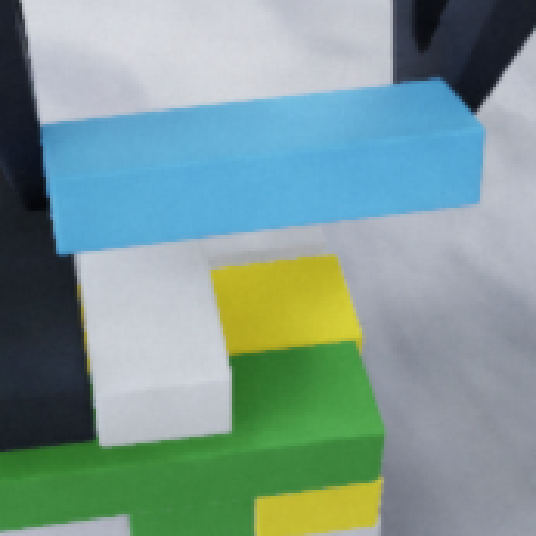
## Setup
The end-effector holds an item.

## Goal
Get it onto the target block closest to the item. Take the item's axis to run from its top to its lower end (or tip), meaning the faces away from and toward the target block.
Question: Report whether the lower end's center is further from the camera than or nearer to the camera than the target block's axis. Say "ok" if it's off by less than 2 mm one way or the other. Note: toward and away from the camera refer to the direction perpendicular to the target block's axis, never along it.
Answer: ok

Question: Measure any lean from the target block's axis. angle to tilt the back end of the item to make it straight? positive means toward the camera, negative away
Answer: +13.0°

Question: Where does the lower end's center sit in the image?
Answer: (258, 201)

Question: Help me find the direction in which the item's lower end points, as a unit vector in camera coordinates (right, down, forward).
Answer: [0.06, 0.83, 0.55]

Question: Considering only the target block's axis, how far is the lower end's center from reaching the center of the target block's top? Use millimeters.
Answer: 17.6 mm

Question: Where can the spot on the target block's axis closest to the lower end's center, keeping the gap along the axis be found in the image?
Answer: (282, 199)

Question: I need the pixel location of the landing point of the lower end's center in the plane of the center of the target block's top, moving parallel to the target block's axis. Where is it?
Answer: (257, 303)

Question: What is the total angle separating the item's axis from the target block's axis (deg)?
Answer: 13.2
